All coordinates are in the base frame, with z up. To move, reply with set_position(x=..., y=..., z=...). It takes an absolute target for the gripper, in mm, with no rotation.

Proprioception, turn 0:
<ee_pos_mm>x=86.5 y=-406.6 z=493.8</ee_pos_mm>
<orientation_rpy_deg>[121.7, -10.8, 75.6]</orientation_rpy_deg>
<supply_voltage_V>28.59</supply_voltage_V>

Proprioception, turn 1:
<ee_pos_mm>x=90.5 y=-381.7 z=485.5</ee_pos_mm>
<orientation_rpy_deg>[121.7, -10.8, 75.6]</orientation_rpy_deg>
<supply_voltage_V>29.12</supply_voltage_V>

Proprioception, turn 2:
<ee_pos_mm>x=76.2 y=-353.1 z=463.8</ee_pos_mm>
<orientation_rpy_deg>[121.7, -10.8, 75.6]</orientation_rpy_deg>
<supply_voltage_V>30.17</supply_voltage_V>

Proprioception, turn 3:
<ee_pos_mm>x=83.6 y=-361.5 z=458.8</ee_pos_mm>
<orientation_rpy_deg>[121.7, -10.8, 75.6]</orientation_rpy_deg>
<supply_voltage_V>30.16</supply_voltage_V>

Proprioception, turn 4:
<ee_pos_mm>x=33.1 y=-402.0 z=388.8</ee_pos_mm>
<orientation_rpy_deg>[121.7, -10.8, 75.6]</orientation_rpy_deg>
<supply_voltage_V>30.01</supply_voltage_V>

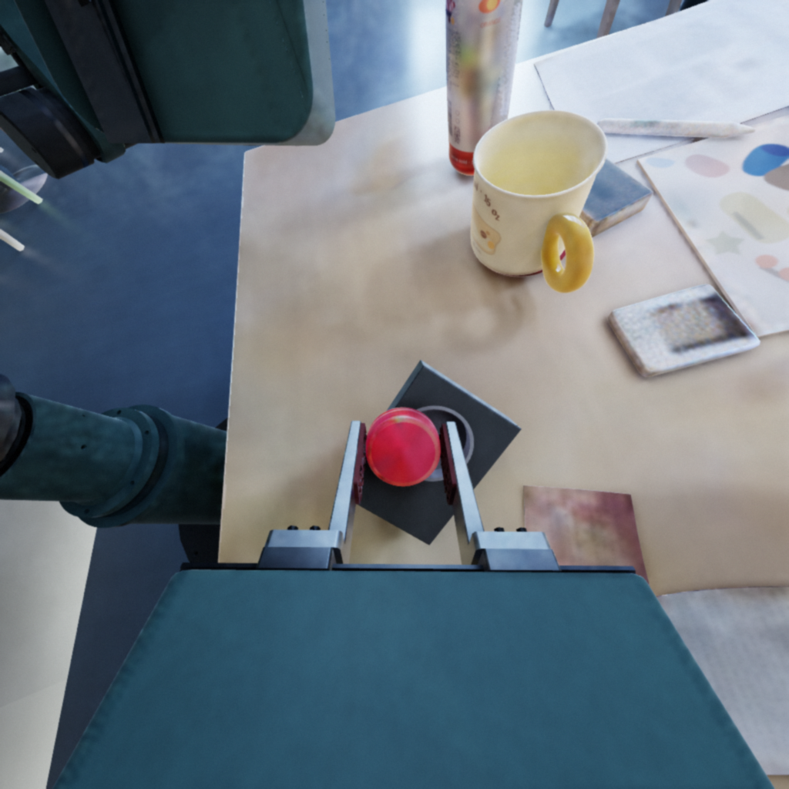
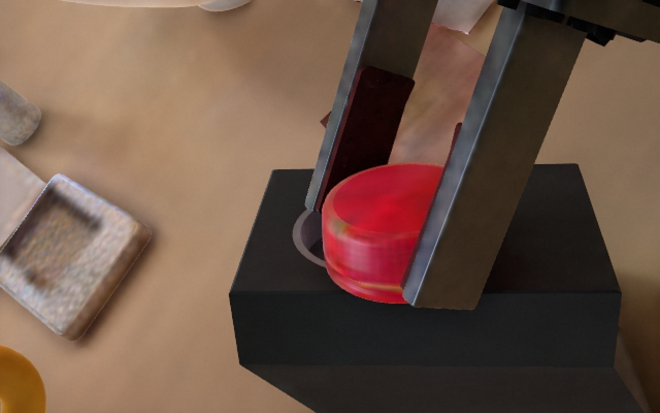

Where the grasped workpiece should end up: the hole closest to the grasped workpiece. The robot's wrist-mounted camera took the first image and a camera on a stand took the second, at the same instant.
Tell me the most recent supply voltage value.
30.01 V
